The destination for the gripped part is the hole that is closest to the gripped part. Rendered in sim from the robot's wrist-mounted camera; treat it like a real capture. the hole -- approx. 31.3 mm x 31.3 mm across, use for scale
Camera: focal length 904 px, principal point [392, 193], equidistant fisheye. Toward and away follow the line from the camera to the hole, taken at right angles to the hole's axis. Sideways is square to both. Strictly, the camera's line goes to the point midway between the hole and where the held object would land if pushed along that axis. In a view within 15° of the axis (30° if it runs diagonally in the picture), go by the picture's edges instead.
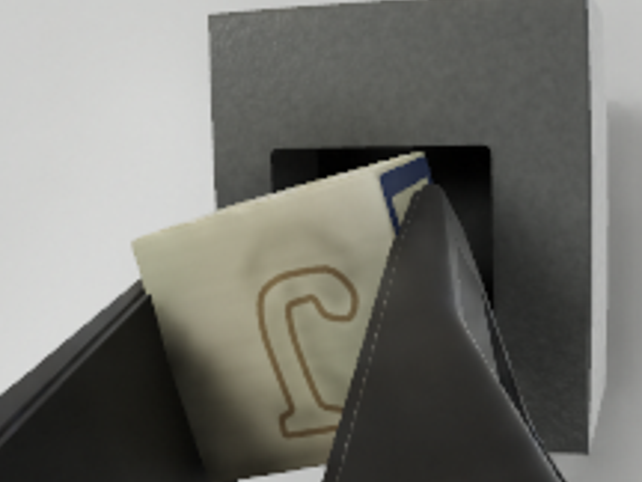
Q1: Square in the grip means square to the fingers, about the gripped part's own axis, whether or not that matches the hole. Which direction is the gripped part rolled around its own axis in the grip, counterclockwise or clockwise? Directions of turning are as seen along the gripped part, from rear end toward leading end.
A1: counterclockwise
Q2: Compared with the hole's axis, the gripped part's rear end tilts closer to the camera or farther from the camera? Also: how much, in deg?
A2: closer, 4.4°
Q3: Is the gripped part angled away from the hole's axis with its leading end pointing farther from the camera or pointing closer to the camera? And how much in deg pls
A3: farther, 4.4°
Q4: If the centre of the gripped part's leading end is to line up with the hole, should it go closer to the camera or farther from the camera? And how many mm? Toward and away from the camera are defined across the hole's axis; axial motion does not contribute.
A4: closer, 3.9 mm
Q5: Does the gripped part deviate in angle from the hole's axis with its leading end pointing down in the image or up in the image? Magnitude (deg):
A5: up, 3.0°
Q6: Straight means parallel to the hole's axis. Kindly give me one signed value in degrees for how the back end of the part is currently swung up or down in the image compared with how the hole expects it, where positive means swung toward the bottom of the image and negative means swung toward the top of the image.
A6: +3.0°
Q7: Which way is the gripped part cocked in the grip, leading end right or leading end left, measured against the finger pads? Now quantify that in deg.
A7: right, 0.1°
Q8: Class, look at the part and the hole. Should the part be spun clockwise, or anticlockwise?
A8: clockwise
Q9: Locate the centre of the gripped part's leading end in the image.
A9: [352, 282]
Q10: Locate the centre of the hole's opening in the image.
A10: [380, 261]
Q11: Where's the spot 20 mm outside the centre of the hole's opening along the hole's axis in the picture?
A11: [327, 292]
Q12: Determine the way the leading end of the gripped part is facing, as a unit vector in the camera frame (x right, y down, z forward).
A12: [0.20, -0.11, 0.97]
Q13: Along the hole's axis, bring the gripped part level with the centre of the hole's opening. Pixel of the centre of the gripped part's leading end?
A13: [359, 278]
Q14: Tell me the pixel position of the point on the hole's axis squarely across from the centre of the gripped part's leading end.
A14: [373, 265]
